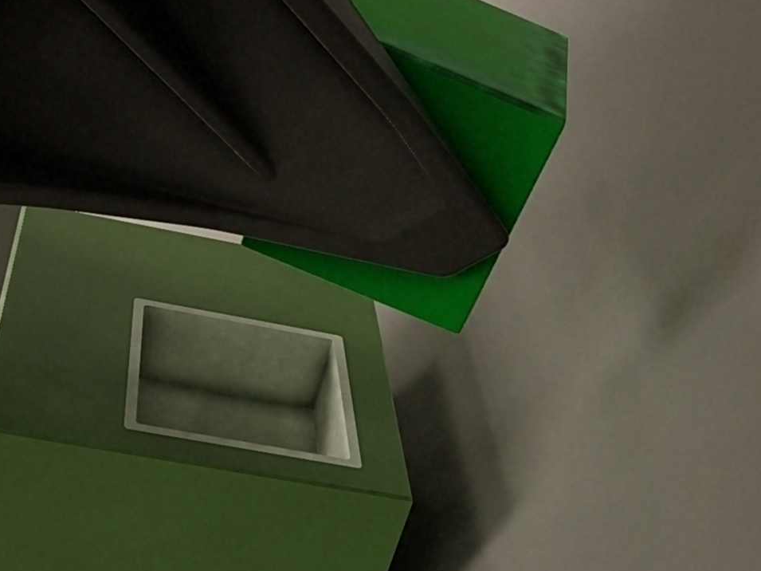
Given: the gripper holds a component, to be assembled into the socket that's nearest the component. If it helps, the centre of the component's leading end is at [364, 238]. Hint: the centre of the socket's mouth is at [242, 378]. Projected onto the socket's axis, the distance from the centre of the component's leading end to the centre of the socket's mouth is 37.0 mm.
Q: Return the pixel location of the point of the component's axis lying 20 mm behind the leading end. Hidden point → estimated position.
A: [410, 136]

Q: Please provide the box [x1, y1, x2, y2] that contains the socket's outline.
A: [135, 304, 350, 459]

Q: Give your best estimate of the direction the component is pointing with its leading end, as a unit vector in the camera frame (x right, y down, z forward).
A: [-0.35, 0.78, 0.52]

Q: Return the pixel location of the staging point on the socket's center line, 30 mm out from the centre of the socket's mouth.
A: [280, 237]

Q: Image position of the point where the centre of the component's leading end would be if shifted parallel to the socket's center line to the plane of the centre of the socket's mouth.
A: [310, 415]

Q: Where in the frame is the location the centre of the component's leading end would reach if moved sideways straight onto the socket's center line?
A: [290, 201]

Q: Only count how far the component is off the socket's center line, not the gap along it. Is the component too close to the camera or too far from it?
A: Too close

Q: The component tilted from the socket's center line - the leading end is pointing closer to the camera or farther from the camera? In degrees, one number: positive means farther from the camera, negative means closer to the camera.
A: 1

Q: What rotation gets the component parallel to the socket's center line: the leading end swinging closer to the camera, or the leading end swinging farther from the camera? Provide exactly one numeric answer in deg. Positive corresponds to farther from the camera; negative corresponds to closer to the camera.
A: -1

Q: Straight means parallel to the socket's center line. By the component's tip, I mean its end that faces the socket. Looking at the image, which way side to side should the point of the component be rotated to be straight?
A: Right

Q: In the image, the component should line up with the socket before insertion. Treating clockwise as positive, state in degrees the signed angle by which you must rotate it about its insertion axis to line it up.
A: -13°

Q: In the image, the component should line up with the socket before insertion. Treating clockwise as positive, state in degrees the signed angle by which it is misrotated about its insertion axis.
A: +13°

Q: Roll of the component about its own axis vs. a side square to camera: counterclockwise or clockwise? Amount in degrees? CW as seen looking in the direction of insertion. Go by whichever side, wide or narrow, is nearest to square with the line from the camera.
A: 3° counterclockwise
